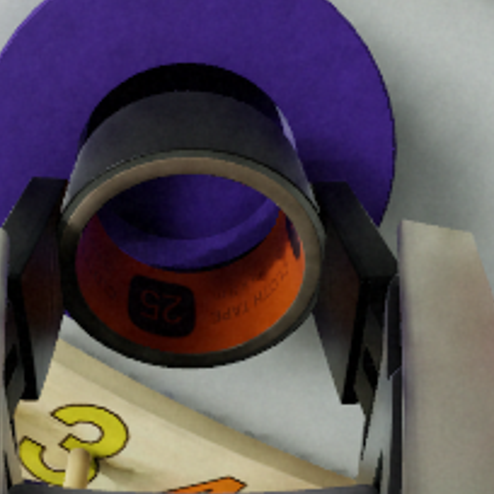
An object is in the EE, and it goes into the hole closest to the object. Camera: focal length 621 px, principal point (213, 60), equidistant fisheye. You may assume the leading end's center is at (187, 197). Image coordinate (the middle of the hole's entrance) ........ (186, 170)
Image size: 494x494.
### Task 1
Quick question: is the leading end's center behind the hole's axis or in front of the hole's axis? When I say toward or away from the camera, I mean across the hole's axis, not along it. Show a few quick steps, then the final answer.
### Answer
Leading end at (187, 197), hole at (186, 170)
Gap along the axis ≈ 9.9 mm
Pushed straight in, it lands at (186, 181)
Its miss has a component of 10.5 px away from the viewer
Scale that way ≈ 4.4 px/mm
Offset = 10.5 / 4.4 = 2.4 mm
Final answer: behind
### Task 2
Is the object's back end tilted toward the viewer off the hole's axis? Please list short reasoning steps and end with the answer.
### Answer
If it were straight, the object would be seen about 21° from end-on
It's seen about 29° from end-on
Its back end leans 29 - 21 = 8° away from the viewer, so its leading end points toward the viewer
Final answer: no
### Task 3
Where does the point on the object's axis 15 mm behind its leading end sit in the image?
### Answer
(187, 238)
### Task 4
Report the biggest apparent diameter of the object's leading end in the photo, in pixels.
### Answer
232
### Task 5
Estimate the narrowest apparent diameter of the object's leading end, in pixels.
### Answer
197
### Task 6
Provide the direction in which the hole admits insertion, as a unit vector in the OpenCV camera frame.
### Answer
[-0.06, -0.14, 0.99]
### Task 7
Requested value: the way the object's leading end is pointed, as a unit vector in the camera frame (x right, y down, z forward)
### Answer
[-0.04, -0.29, 0.96]
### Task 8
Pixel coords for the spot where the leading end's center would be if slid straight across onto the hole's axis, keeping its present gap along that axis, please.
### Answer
(187, 186)
